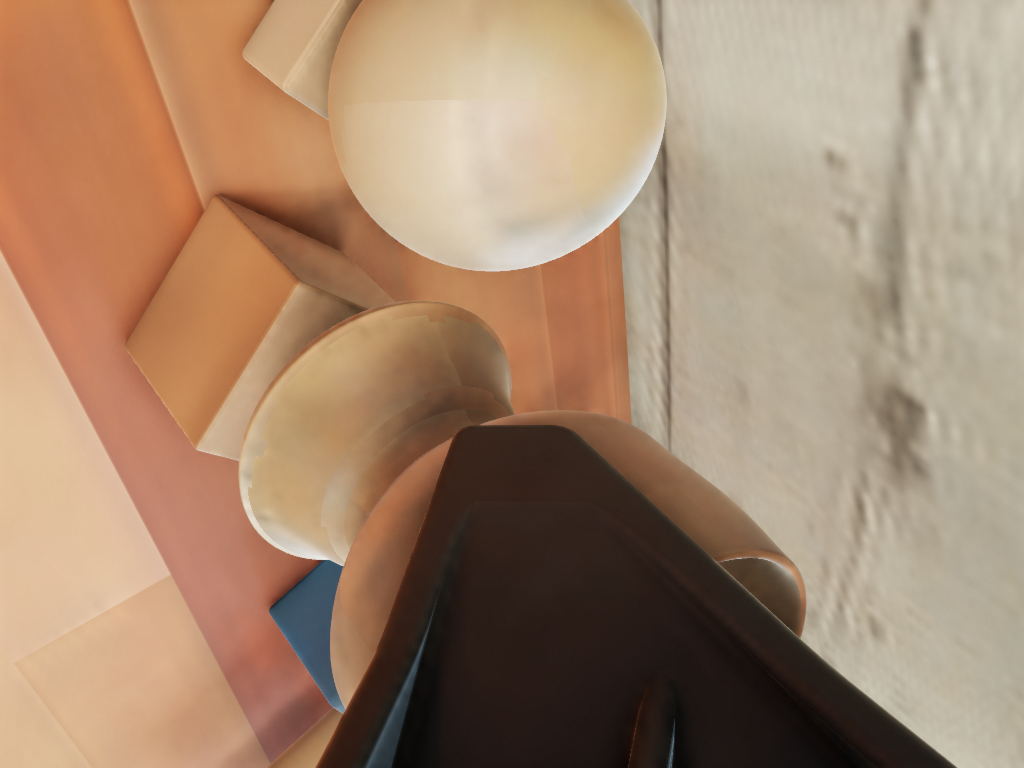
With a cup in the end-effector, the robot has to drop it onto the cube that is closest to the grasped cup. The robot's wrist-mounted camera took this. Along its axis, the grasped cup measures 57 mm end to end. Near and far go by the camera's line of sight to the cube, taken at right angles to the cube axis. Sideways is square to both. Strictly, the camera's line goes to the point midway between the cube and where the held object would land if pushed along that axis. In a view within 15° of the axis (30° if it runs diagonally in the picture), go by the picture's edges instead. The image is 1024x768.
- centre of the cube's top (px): x=319, y=392
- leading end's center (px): x=376, y=428
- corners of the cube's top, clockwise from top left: x=301, y=280, x=435, y=339, x=335, y=488, x=192, y=450
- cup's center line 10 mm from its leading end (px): x=413, y=470
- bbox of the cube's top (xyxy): [192, 280, 435, 488]
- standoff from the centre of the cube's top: 18 mm
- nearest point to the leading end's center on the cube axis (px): x=380, y=461
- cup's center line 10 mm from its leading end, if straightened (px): x=413, y=470
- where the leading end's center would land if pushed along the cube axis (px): x=314, y=359
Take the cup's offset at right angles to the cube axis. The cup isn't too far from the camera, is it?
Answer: No, it isn't.
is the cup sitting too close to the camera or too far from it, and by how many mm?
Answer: too close to the camera, 6 mm
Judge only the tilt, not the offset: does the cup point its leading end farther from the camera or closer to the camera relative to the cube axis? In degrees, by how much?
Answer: 0.3° farther
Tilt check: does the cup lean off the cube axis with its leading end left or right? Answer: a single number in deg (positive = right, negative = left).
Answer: 0.4
